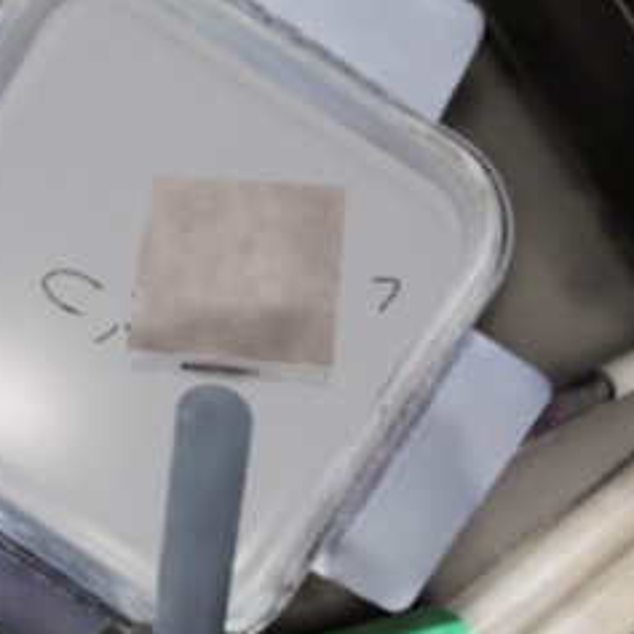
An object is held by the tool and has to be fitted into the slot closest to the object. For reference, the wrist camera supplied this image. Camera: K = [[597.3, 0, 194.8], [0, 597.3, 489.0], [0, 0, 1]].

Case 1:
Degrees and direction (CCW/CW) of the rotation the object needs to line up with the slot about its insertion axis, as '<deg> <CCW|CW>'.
18 CCW
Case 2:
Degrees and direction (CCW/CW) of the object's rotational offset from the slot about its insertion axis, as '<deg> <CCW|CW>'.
18 CW
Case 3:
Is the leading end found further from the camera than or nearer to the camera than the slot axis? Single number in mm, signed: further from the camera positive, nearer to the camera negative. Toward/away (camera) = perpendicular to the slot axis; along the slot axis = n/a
0.4
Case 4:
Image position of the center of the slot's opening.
(220, 369)
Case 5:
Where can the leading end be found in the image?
(218, 386)
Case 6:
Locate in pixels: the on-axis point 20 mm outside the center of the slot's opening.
(210, 449)
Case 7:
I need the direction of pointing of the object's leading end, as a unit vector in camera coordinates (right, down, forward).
[0.11, -0.95, 0.29]
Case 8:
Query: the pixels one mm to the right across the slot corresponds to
4.2
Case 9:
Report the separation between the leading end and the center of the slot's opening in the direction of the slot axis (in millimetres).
4.2
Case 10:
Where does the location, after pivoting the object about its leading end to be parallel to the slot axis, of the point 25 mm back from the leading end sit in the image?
(206, 488)
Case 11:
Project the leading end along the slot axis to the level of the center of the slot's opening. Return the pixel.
(220, 370)
